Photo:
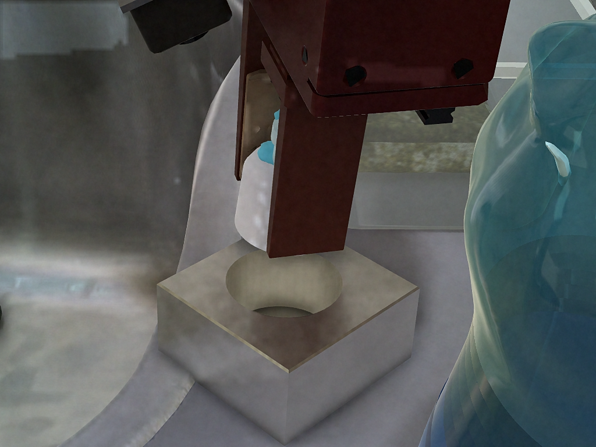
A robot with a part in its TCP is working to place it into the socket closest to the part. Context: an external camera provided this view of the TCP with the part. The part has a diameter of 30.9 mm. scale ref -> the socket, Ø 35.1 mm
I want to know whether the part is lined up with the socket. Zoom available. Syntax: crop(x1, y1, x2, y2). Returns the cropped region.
crop(190, 120, 460, 390)
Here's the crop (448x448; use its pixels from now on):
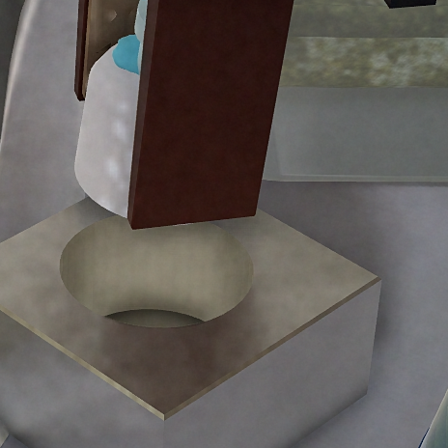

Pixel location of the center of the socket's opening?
[156, 267]

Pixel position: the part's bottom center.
[155, 175]

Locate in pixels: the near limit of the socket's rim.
[153, 327]

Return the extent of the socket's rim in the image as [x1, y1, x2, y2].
[59, 211, 254, 327]

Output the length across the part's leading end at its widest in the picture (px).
162 px

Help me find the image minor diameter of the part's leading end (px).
94 px

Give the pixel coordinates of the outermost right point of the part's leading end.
[235, 186]

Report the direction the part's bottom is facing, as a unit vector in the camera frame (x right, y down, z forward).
[-0.15, 0.80, 0.58]

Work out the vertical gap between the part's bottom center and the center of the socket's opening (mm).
3 mm

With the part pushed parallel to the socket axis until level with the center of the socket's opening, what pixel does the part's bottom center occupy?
[154, 187]

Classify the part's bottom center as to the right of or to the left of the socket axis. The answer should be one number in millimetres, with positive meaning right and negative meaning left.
-1

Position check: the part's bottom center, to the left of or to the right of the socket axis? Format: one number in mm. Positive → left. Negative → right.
1

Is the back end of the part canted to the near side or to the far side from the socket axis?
near side

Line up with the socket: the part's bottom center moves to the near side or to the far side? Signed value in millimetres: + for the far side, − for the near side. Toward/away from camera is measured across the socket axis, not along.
-26

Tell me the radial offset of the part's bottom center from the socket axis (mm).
26 mm
